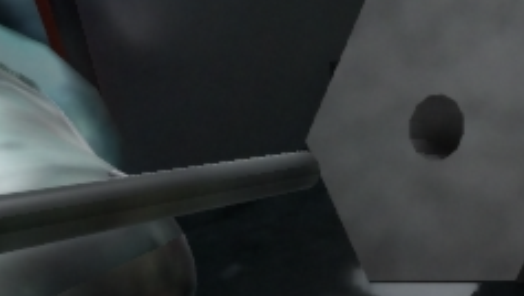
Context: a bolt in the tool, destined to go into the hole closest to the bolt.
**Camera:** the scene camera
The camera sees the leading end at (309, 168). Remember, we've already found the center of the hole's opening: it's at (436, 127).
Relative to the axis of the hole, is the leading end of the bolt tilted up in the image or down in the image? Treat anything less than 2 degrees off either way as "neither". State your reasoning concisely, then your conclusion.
Leading end at (309, 168)
20 mm back along its center line: (112, 203)
If it were straight, that would be at (103, 163)
The difference has a component of 39.6 px down in the image
At about 11.93 px/mm, that's 39.6 / 11.93 = 3.3 mm
Its tail end leans asin(3.3 / 20) = 9° that way, so its leading end points up in the image
=> Up
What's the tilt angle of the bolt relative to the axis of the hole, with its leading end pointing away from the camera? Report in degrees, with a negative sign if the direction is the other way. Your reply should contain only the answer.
4
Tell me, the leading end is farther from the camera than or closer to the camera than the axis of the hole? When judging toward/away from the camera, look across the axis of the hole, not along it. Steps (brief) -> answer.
Leading end at (309, 168), hole at (436, 127)
Gap along the axis ≈ 10.7 mm
Pushed straight in, it lands at (379, 170)
Its miss has a component of 52.1 px farther from the camera
Scale that way ≈ 6.17 px/mm
Offset = 52.1 / 6.17 = 8.4 mm
=> Farther
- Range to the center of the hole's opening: 8.3 cm
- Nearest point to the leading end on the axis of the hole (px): (371, 118)
